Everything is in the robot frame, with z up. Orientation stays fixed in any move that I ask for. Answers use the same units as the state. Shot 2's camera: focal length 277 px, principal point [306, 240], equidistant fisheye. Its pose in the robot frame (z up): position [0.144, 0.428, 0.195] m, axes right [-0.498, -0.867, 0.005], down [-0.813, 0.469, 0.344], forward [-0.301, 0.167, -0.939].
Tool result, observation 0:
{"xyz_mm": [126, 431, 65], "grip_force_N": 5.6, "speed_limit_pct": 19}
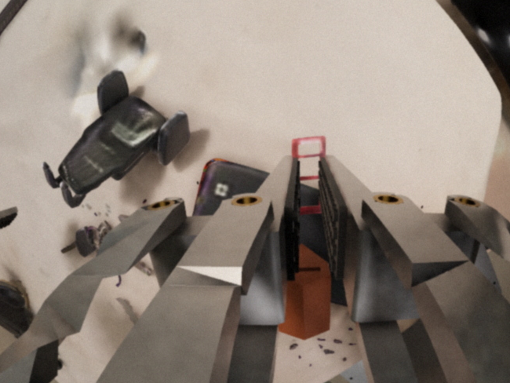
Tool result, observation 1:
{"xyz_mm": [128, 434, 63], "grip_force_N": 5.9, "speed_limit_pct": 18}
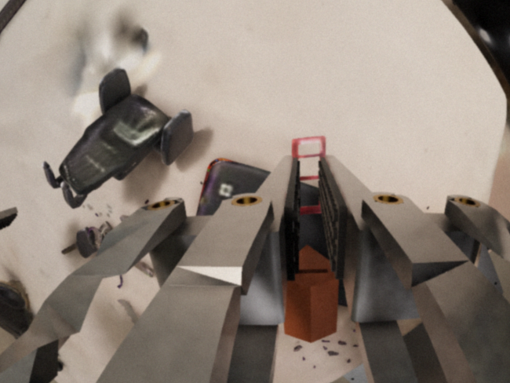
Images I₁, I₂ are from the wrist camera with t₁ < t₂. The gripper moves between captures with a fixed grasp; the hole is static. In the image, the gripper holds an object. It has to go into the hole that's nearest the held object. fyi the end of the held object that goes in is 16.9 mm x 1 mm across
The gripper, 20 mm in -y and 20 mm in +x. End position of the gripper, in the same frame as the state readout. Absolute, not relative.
[148, 414, 63]
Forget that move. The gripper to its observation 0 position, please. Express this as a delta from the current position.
[-2, -3, 2]
